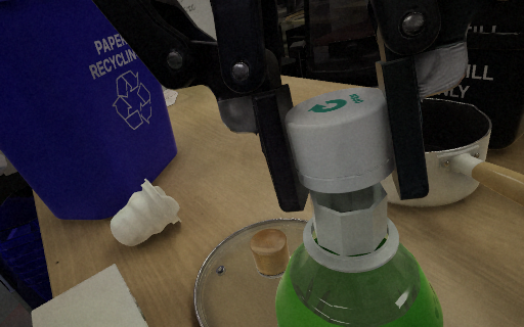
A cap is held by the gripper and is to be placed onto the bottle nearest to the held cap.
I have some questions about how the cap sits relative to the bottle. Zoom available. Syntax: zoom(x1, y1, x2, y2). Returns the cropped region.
zoom(240, 70, 430, 260)
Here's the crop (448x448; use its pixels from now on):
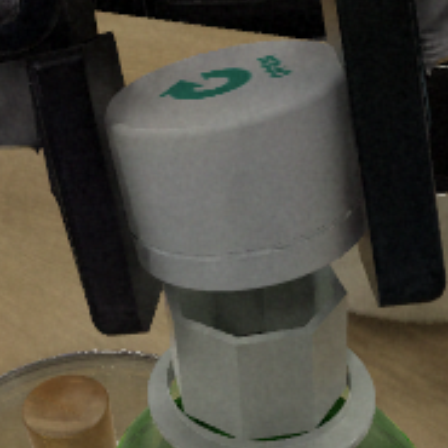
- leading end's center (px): [247, 229]
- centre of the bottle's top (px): [249, 285]
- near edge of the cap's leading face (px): [250, 291]
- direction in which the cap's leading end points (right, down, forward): [0.27, 0.87, 0.41]
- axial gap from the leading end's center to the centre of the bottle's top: 9.0 mm
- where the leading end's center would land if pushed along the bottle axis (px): [250, 284]

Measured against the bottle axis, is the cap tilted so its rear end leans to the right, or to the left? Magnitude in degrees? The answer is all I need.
6.4° left

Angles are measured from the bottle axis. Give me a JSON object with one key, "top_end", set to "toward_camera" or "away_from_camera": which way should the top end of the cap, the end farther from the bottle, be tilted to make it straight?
{"top_end": "toward_camera"}

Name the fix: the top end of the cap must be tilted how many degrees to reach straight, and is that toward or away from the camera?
3.6 degrees toward the camera
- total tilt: 7.3°
